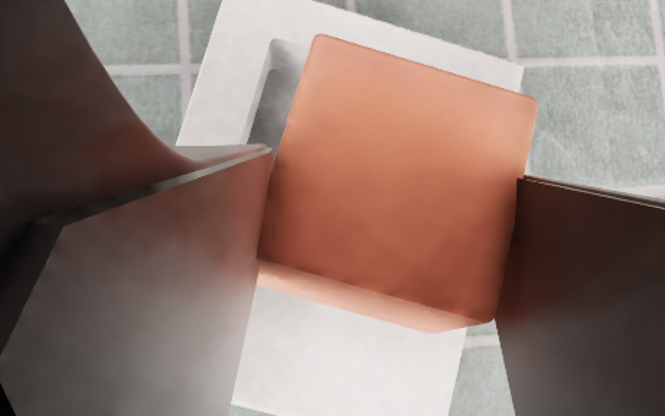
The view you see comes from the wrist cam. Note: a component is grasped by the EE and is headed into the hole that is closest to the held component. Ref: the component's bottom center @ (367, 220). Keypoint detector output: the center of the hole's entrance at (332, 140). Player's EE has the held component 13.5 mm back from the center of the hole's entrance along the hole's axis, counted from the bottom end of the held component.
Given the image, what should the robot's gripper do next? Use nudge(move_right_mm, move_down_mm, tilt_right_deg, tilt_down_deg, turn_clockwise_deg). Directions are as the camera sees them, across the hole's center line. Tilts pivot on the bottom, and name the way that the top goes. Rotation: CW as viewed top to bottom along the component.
nudge(-5.2, -18.5, 1, 4, -1)

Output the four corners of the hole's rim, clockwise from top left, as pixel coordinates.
(271, 36), (434, 85), (395, 247), (222, 199)

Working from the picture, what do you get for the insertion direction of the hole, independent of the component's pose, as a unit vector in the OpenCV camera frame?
[-0.15, 0.16, 0.98]

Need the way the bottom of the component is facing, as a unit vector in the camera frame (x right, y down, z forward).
[-0.12, 0.24, 0.96]

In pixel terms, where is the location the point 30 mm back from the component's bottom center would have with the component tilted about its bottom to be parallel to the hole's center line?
(400, 197)
